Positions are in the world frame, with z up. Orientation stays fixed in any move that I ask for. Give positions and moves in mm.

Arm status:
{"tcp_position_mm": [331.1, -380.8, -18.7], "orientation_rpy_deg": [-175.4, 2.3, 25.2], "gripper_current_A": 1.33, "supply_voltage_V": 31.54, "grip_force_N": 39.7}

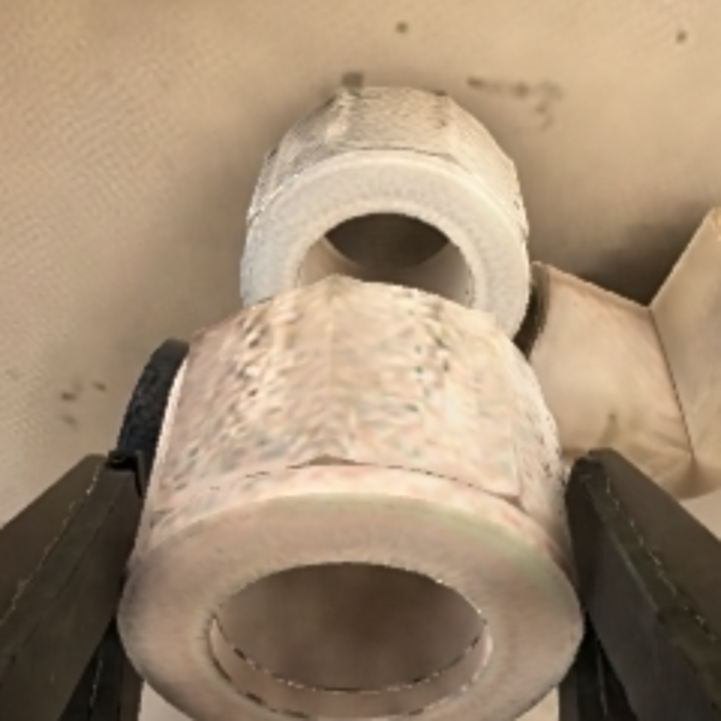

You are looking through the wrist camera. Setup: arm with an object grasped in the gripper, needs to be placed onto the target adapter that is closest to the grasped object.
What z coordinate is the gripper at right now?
-18.7
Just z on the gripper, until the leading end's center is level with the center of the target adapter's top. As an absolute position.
[331.1, -380.8, -54.4]
